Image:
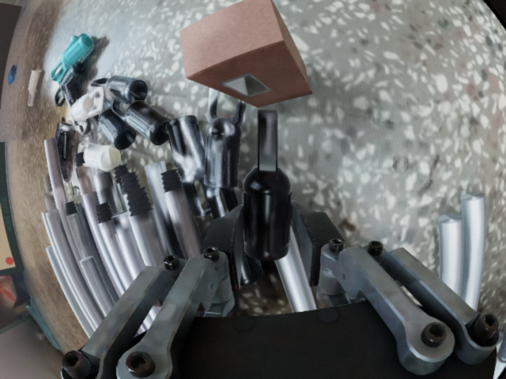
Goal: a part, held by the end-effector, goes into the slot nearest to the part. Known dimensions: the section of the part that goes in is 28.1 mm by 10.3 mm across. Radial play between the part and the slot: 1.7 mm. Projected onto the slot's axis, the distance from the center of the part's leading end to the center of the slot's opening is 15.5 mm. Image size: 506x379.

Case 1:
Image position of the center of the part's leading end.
(267, 111)
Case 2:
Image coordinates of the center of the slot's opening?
(248, 86)
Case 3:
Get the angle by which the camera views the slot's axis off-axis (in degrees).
70.9 degrees
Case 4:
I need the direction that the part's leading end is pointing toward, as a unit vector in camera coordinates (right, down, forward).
[0.02, -0.98, -0.22]
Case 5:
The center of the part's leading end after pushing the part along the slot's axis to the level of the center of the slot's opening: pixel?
(261, 85)
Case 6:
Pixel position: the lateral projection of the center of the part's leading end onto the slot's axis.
(254, 113)
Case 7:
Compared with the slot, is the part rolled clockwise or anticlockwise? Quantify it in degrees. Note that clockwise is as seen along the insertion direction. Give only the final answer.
Clockwise, 17.8 degrees
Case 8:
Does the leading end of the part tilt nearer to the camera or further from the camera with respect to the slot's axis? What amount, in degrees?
Nearer, 5.2 degrees
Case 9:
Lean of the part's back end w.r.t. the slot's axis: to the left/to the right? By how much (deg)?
Left, 13.0 degrees
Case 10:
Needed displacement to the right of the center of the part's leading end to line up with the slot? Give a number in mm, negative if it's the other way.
-7.1
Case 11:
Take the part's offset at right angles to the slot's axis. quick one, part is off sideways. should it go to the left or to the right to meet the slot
to the left
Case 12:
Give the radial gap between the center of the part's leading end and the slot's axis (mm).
7.3 mm
